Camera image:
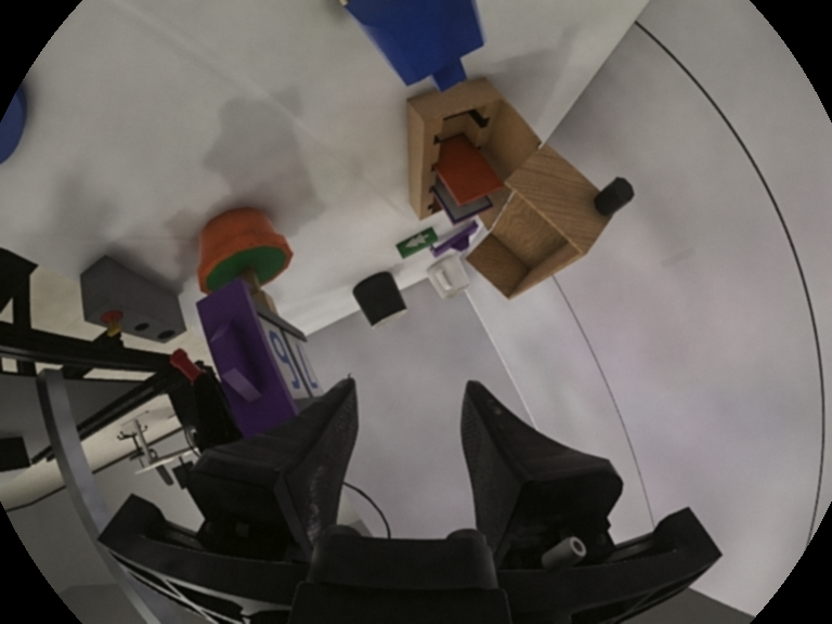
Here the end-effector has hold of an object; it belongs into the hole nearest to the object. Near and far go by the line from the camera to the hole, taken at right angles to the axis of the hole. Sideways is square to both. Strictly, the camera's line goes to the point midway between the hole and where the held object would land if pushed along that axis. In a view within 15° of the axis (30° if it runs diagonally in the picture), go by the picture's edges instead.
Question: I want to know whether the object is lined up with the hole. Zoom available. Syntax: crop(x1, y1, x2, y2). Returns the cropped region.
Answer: crop(120, 310, 230, 420)
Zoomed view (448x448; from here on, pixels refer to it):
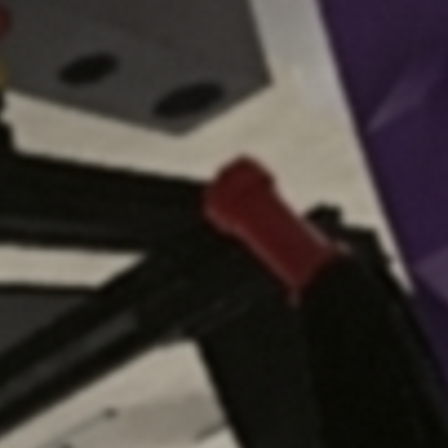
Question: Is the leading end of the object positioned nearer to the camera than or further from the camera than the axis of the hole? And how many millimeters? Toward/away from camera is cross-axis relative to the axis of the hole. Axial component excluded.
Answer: Hard to tell from this view: probably between 5.0 mm nearer and 9.0 mm further. A closer look or another angle would help.
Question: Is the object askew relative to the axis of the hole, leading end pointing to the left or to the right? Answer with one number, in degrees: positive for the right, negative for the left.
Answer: -24
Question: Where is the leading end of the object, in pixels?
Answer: (229, 182)
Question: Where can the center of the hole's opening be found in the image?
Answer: (189, 100)
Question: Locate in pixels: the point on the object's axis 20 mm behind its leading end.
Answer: (276, 231)
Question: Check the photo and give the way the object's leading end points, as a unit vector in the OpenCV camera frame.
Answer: [-0.81, -0.58, -0.01]
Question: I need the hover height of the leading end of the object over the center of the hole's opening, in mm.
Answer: 24.1
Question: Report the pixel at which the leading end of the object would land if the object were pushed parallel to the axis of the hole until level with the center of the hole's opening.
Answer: (204, 99)
